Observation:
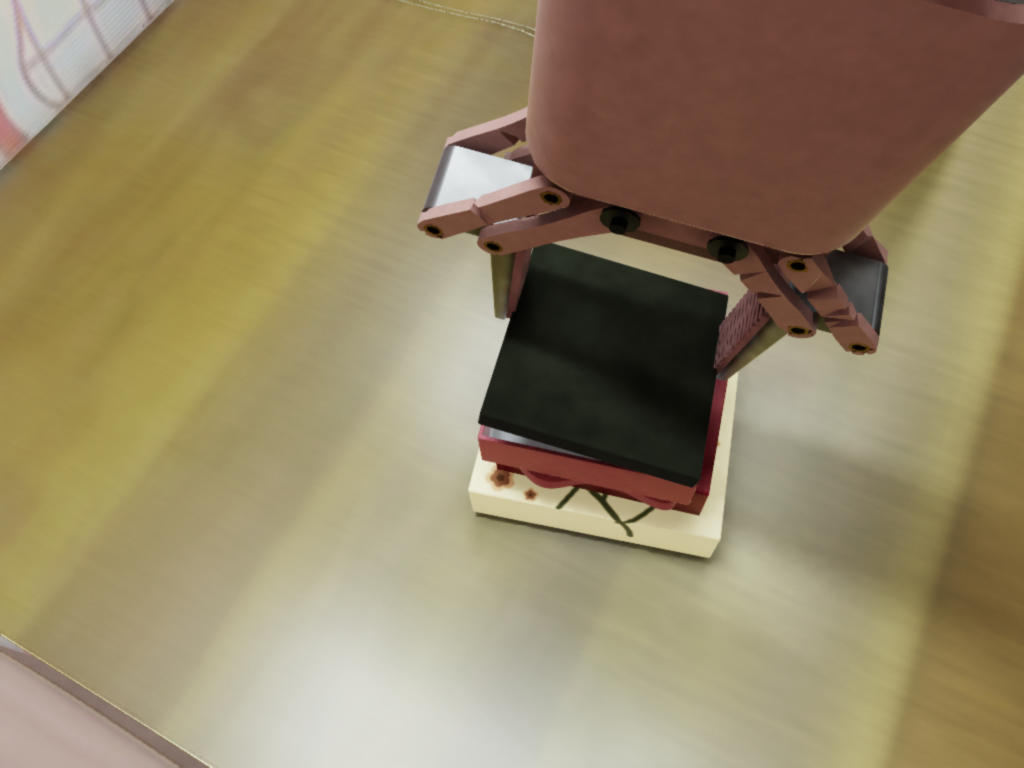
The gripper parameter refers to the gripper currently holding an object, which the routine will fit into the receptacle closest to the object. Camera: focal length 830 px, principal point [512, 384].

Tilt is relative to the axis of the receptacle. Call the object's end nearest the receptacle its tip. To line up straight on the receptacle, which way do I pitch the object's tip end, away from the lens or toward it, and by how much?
Away from the lens, 3°
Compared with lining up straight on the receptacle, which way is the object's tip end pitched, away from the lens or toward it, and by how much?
Toward the lens, 3°
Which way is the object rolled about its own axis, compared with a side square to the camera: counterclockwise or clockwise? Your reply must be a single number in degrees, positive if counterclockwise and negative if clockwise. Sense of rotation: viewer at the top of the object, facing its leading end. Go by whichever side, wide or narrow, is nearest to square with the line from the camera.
+9
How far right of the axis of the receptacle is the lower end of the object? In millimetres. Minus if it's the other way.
-0.1
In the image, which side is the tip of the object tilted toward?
Left
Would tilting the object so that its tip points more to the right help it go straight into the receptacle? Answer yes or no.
yes
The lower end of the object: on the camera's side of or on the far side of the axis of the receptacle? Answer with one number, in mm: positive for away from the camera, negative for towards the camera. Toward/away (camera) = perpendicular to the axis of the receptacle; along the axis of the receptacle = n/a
-7.8
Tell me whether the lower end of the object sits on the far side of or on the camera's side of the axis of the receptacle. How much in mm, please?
7.8 mm to the camera's side
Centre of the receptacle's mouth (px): [607, 362]
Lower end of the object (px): [607, 361]
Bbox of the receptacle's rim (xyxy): [480, 260, 724, 481]
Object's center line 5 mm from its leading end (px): [610, 354]
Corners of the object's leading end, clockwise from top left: [533, 250], [722, 306], [693, 489], [477, 424]
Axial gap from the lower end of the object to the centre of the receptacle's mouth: 13.9 mm
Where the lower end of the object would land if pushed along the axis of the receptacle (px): [605, 379]
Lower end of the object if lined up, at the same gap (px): [609, 343]
